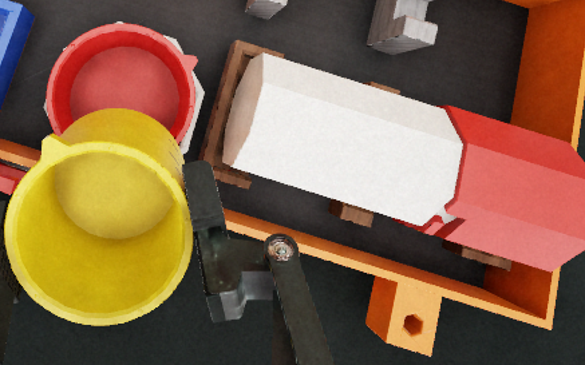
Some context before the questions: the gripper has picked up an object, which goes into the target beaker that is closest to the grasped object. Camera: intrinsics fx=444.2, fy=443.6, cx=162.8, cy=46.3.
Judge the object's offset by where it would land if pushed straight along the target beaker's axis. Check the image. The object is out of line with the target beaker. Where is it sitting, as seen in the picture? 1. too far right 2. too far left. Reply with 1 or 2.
2

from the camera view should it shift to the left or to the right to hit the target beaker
to the right

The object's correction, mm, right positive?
1 mm

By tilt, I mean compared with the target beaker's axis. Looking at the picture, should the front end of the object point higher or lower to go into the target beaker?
lower

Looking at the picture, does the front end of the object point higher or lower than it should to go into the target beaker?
higher

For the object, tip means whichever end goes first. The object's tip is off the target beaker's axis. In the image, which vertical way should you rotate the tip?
Down

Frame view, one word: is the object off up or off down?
down

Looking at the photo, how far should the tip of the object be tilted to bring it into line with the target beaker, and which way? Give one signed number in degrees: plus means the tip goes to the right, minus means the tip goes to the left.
-3°

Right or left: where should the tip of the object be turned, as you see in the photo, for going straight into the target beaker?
left

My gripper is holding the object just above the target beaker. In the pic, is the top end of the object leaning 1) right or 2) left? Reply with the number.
2
